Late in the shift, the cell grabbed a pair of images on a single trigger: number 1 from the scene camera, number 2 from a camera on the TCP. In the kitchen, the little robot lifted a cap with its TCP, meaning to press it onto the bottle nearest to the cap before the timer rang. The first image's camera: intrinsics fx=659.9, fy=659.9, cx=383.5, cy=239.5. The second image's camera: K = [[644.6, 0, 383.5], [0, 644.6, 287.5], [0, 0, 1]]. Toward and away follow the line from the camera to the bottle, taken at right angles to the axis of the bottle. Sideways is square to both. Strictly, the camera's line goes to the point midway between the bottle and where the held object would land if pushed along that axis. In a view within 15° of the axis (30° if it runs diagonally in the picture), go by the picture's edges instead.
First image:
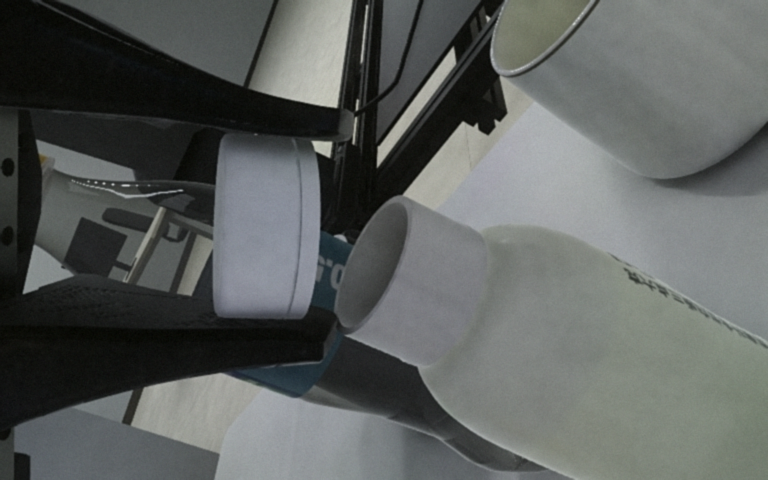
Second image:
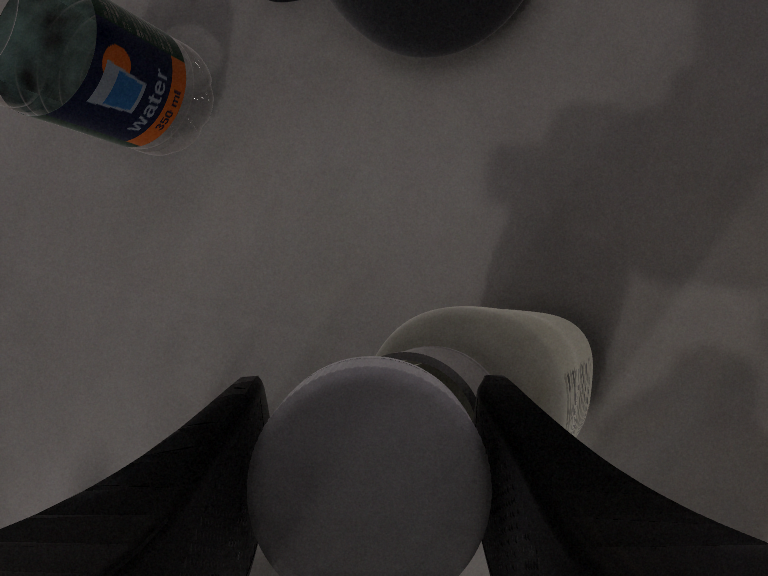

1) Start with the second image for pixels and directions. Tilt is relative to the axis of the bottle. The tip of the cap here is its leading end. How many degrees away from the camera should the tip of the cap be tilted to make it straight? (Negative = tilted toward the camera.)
-19°

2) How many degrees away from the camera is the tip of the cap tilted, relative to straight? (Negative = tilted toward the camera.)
19°

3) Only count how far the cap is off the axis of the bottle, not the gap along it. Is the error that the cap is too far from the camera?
Yes

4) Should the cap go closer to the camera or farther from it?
Closer

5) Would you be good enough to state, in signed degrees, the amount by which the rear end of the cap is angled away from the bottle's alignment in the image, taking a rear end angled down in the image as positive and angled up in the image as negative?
+11°

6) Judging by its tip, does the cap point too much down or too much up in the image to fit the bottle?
up

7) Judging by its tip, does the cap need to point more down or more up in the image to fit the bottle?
down

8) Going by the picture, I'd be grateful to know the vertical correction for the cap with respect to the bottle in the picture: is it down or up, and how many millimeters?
Up, 2.1 mm

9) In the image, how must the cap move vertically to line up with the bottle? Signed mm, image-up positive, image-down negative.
+2.1 mm
